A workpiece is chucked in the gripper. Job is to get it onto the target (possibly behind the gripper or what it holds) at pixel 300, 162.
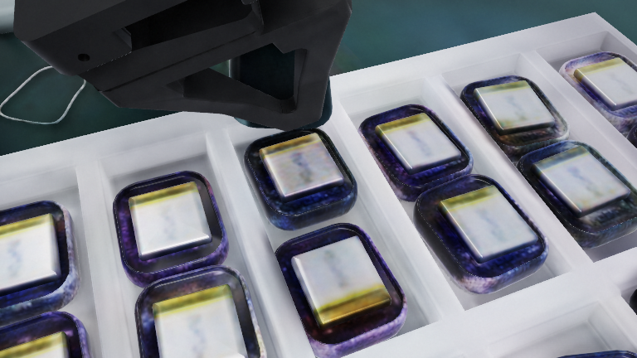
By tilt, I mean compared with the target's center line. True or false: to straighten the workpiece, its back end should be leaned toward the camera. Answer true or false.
false
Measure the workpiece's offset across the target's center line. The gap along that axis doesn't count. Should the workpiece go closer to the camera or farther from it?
Closer
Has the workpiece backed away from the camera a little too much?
Yes
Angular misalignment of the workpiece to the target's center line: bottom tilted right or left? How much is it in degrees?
6° left
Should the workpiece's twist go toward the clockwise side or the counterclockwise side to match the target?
counterclockwise
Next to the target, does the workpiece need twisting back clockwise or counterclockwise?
counterclockwise
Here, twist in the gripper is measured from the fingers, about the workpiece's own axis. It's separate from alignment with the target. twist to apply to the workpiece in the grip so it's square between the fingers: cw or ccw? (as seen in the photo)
ccw
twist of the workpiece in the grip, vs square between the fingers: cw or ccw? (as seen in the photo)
cw
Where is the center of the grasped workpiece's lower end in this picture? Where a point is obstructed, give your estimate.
(280,79)
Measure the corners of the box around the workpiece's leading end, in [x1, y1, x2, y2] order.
[228, 32, 334, 129]
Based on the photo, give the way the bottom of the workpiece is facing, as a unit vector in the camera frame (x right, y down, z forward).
[-0.12, 0.50, 0.86]
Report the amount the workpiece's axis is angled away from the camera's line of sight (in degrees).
40
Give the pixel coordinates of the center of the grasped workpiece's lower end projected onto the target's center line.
(299,101)
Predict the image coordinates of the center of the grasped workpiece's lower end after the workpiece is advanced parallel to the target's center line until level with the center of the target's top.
(283,139)
